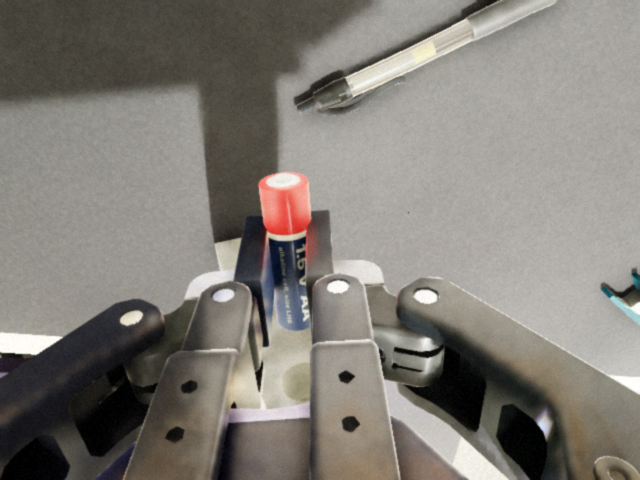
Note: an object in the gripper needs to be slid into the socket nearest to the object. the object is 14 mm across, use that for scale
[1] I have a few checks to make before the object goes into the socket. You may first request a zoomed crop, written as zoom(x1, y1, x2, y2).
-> zoom(180, 160, 450, 430)
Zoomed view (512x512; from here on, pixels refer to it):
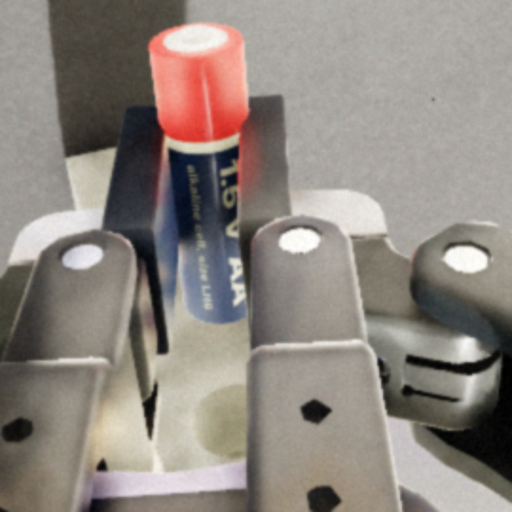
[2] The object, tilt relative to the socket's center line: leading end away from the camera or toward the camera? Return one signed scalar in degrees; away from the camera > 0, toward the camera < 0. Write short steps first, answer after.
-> If it were straight, the object would be seen about 50° from end-on
It's seen about 51° from end-on
Its rear end leans 51 - 50 = 1° away from the camera, so its leading end points toward the camera
Answer: -1
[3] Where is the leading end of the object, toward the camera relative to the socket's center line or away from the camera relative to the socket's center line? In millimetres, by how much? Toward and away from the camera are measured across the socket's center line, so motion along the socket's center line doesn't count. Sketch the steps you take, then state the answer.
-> Leading end at [223, 300], socket at [239, 419]
Gap along the axis ≈ 27.8 mm
Pushed straight in, it lands at [235, 412]
Its miss has a component of 7.8 px away from the camera
Scale that way ≈ 3.99 px/mm
Offset = 7.8 / 3.99 = 2.0 mm
Answer: Away, 2.0 mm
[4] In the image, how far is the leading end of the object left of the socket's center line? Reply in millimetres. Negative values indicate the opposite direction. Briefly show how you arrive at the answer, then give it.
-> Leading end at [223, 300], socket at [239, 419]
Gap along the axis ≈ 27.8 mm
Pushed straight in, it lands at [235, 412]
Its miss has a component of 3.1 px left
Scale that way ≈ 5.21 px/mm
Offset = 3.1 / 5.21 = 0.6 mm
Answer: 0.6
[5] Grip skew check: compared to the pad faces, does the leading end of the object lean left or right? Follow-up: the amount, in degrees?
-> 0°
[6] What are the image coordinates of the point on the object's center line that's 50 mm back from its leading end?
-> [195, 36]
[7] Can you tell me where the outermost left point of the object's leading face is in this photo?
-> [183, 305]
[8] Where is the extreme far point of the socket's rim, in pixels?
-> [235, 384]
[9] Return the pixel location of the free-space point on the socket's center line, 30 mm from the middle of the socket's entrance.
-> [226, 298]
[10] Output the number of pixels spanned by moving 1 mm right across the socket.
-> 5.2
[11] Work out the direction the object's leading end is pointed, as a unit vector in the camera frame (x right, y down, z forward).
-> [0.06, 0.87, 0.49]
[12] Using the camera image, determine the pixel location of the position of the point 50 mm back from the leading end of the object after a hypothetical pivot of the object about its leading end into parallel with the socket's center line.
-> [196, 39]
